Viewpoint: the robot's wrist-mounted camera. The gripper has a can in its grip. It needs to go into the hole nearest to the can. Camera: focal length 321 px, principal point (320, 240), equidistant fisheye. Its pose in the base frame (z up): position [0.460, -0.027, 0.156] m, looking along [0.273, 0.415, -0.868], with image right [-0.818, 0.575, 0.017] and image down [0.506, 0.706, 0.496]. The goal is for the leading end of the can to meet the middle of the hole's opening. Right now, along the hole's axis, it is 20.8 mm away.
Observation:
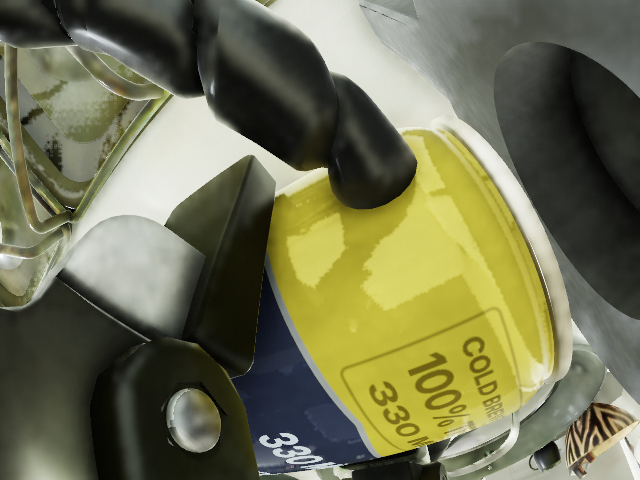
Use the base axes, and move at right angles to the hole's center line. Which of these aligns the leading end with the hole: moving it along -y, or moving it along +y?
-y
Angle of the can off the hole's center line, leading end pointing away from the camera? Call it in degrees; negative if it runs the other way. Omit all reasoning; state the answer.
1
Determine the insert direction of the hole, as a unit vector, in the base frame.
[-1.00, 0.00, 0.00]
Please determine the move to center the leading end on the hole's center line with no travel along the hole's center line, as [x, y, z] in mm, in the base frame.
[0.0, -1.0, 0.4]
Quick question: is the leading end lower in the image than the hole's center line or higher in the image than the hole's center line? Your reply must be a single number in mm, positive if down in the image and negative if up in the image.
0.5
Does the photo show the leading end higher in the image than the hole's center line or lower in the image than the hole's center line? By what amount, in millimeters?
Lower, 0.5 mm
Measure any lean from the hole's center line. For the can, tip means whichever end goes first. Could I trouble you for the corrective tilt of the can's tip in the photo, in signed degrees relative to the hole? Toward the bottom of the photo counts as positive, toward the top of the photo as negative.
-5°
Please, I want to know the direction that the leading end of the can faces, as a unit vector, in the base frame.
[-1.00, 0.08, 0.05]
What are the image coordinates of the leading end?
(501, 247)
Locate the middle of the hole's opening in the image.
(580, 190)
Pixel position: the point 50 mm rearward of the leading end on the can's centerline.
(280, 342)
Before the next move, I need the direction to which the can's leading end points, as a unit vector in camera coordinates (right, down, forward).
[0.86, -0.42, -0.28]
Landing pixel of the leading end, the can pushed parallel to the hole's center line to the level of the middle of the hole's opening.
(579, 193)
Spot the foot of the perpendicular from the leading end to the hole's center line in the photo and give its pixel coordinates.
(501, 244)
